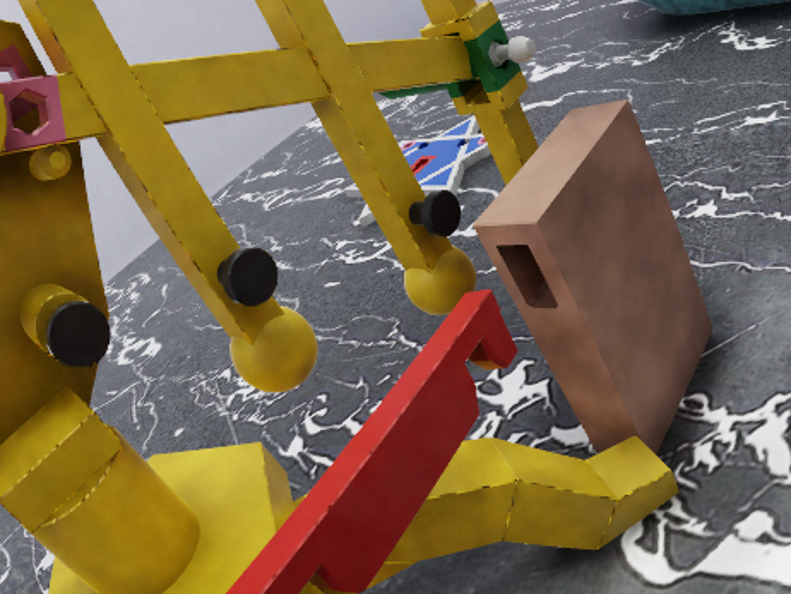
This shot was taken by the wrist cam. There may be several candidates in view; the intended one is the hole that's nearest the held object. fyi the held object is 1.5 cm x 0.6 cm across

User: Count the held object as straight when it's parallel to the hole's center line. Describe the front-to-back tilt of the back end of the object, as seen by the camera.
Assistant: Leaning toward the camera
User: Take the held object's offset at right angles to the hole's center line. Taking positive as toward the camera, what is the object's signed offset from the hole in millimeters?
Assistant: +3.6 mm
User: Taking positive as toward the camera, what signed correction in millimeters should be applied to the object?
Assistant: -3.6 mm
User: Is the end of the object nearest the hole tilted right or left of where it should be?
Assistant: left
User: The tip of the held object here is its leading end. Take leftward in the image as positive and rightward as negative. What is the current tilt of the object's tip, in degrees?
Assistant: 2°
